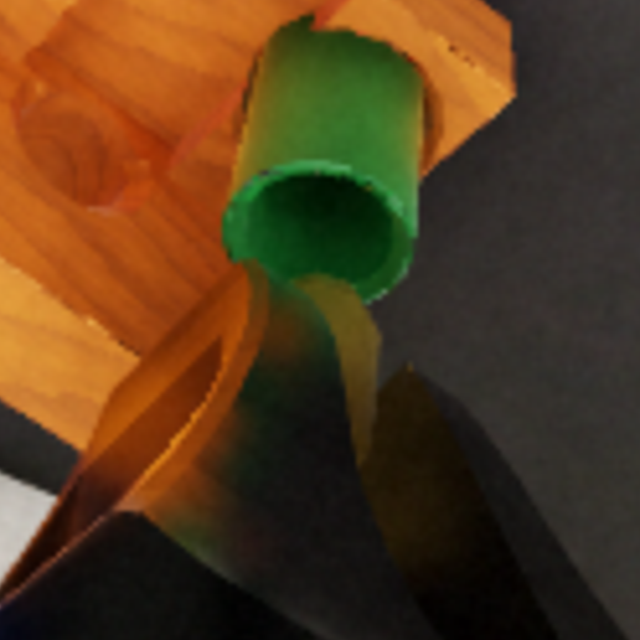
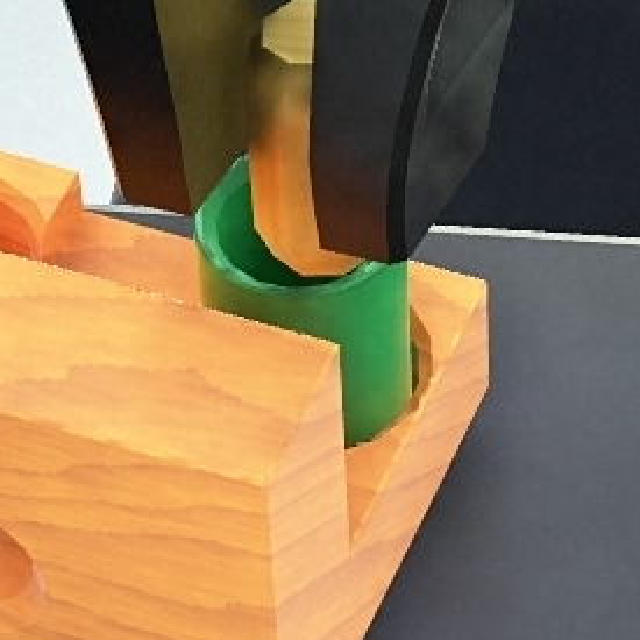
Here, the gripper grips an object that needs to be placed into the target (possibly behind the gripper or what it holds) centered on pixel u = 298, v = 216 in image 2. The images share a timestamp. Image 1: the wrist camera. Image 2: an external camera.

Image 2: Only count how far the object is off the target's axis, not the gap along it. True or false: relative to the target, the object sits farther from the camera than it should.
False
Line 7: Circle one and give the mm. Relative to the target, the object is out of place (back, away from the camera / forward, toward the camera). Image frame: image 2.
Forward, toward the camera, 5.7 mm
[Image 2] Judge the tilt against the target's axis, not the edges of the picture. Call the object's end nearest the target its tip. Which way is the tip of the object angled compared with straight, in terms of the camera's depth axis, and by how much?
Toward the camera, 4.4°
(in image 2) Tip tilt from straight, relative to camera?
4.4° toward the camera.
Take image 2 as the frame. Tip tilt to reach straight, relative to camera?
4.4° away from the camera.
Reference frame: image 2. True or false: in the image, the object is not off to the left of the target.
True
